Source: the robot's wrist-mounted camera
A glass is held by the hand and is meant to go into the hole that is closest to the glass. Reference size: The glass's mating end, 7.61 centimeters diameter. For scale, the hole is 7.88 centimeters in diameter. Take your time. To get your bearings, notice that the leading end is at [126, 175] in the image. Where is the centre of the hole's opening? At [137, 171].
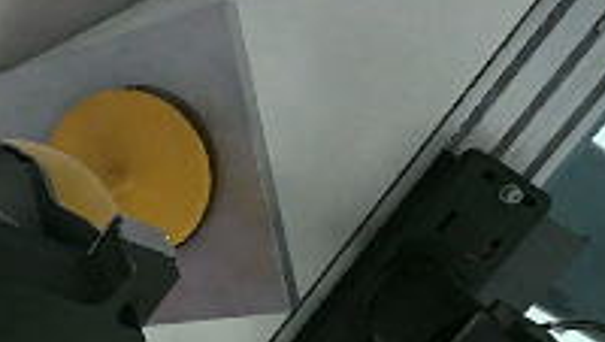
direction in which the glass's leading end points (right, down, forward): [0.35, -0.27, 0.90]
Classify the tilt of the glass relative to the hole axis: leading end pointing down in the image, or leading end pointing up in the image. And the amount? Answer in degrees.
9° up
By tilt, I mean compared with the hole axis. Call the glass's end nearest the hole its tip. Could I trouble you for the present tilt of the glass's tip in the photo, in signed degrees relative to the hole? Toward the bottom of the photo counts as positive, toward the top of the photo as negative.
-9°
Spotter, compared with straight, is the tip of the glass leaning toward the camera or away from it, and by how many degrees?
Away from the camera, 7°
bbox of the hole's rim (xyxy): [65, 84, 218, 256]
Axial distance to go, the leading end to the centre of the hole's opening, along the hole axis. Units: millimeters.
Unclear from this far: probably 0 to 33 mm. A closer look would help.
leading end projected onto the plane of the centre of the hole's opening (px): [137, 172]
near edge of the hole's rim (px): [216, 153]
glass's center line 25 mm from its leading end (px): [106, 189]
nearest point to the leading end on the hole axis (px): [126, 174]
